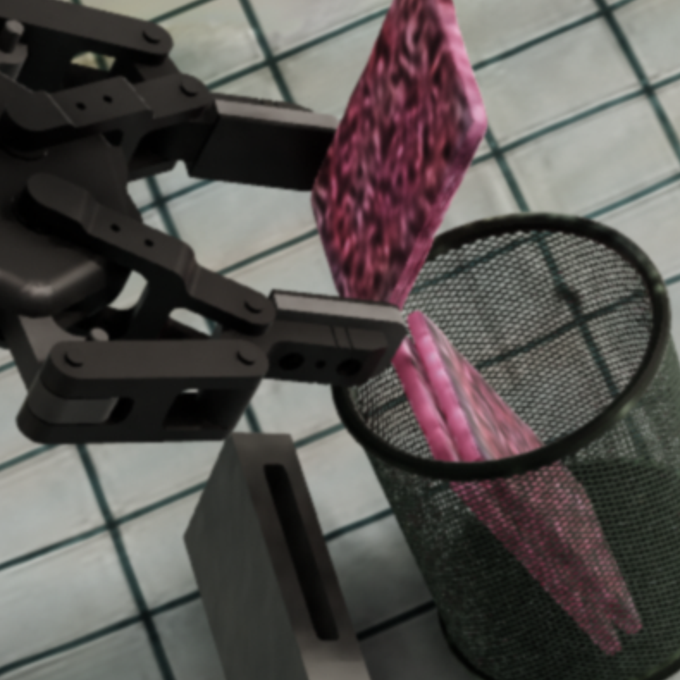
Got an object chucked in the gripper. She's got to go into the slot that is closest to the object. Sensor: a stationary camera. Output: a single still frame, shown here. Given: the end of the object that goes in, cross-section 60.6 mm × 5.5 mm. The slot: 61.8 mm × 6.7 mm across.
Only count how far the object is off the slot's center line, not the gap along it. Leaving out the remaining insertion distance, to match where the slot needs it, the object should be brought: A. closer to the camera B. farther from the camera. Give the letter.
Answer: A
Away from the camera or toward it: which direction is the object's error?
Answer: Away from the camera.
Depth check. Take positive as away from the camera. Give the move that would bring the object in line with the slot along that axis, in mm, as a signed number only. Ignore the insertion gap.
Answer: -27.7
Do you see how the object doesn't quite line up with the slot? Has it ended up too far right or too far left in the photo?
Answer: It's ended up too far left.
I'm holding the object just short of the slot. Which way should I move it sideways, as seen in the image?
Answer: Right.
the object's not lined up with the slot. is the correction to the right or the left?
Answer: to the right
